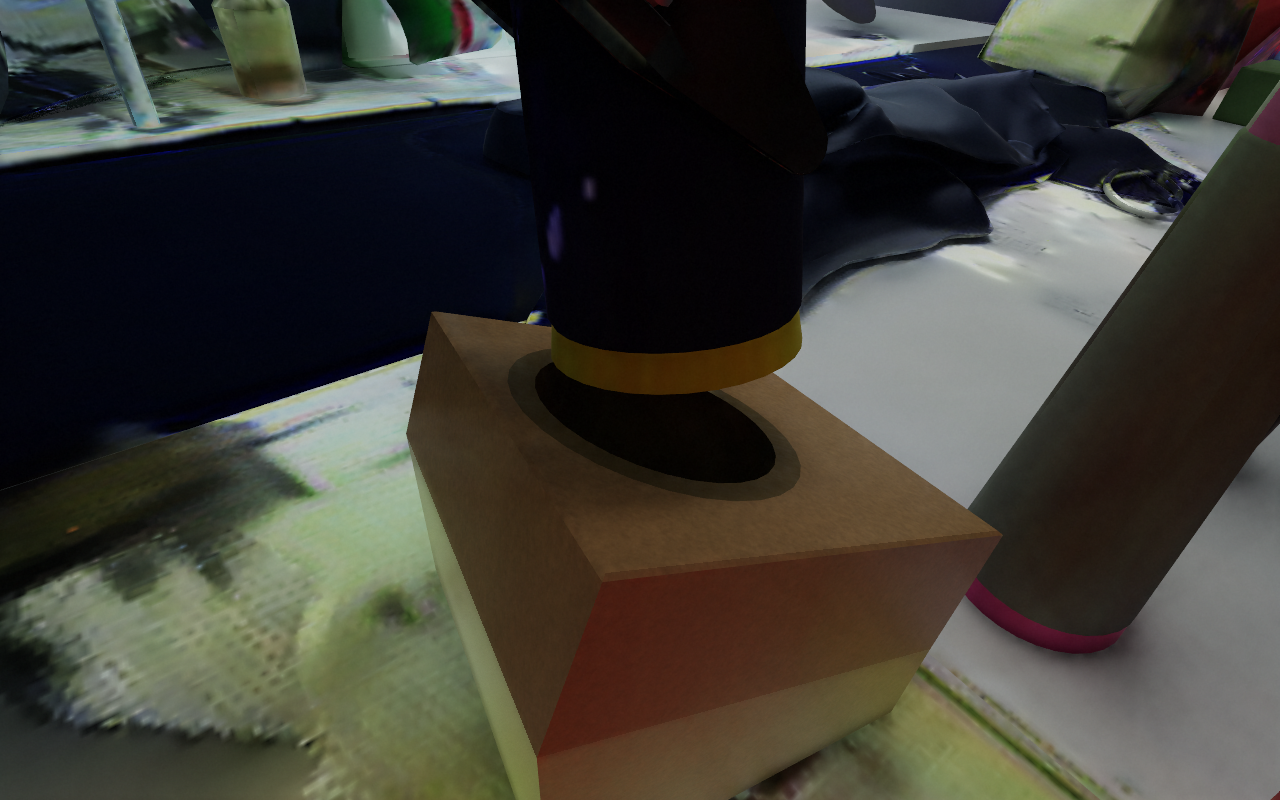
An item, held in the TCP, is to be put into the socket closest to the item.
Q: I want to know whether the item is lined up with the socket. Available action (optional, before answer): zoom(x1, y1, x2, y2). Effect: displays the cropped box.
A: zoom(430, 0, 1100, 670)
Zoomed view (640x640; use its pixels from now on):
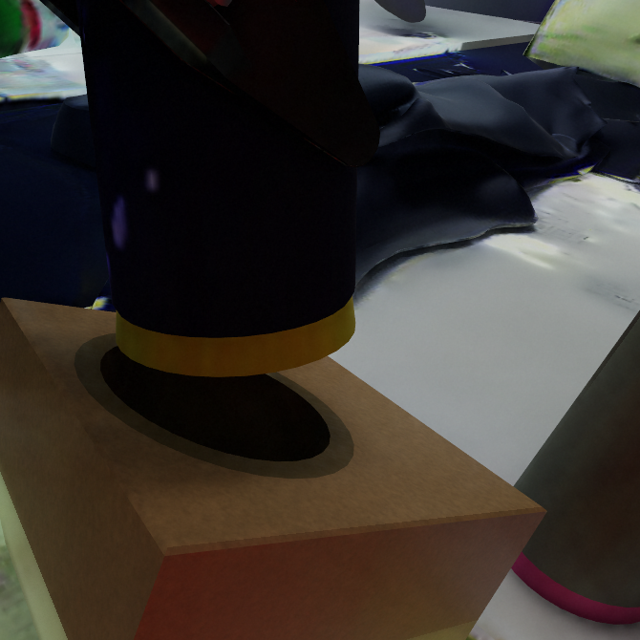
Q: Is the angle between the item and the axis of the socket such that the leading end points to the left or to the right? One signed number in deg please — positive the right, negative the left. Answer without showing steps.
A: 21.2
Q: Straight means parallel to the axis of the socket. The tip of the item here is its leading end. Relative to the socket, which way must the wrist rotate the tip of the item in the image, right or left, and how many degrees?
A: Left, 21.2 degrees
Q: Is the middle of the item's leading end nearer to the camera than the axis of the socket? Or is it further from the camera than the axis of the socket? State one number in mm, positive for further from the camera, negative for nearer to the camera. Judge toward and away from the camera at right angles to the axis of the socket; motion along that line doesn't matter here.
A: 5.2
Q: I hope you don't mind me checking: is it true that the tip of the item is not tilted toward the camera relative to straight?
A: Yes
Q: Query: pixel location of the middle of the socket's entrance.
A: (217, 393)
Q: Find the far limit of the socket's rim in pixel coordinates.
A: (229, 358)
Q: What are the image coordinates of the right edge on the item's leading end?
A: (355, 325)
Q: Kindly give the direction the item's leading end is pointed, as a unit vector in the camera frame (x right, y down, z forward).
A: [0.07, 0.89, 0.45]
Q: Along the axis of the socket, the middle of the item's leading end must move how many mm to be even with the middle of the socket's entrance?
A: 15.2 mm
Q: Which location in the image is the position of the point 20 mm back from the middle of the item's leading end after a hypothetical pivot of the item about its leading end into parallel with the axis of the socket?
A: (264, 240)
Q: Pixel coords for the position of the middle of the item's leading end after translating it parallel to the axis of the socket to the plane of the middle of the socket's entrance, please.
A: (212, 383)
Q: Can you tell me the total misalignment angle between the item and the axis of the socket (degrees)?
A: 22.7
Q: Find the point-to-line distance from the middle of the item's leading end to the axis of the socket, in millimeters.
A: 5.5
